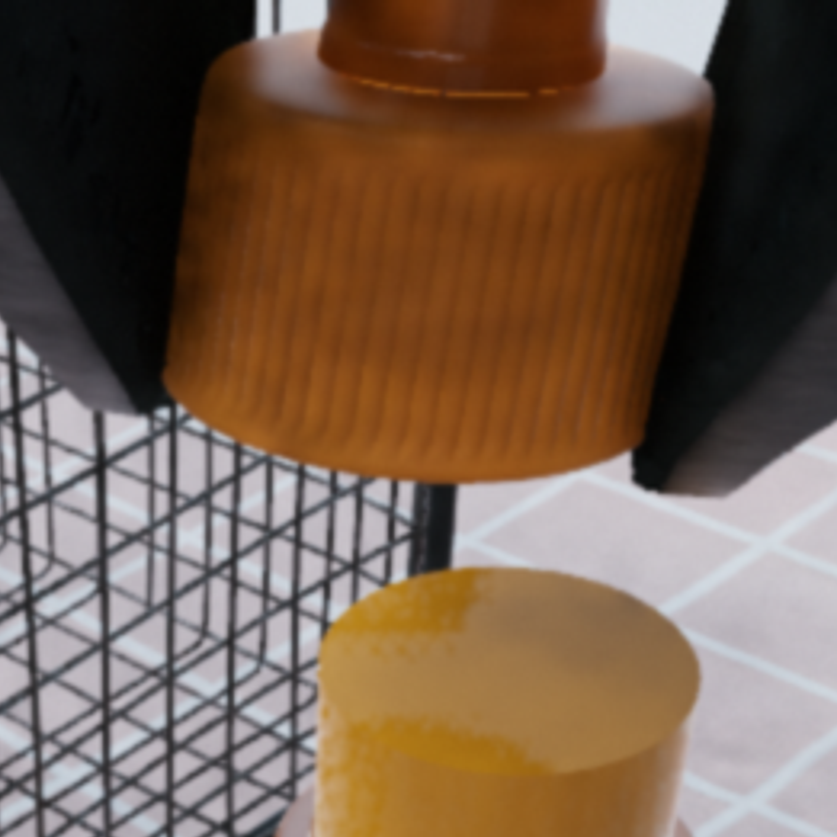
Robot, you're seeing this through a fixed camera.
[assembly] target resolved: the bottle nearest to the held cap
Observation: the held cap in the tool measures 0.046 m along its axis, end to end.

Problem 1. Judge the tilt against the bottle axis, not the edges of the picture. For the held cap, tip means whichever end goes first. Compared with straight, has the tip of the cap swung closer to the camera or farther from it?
closer
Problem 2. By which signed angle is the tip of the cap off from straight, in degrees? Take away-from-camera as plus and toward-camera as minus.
-6.5°
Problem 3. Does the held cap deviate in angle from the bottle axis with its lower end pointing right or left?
left
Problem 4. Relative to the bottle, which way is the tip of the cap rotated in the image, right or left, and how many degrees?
Left, 5.7 degrees
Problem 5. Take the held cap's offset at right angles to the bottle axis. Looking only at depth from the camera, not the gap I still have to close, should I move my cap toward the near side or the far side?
Toward the near side.
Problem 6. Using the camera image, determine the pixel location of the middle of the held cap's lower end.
(403, 386)
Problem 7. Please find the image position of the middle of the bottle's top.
(503, 663)
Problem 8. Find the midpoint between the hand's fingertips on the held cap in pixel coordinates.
(424, 299)
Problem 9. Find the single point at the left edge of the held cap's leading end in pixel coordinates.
(161, 363)
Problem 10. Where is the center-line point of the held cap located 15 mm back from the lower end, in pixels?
(441, 153)
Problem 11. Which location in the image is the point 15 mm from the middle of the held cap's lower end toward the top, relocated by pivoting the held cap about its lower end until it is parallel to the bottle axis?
(414, 162)
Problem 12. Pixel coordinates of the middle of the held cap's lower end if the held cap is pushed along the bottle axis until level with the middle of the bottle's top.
(391, 643)
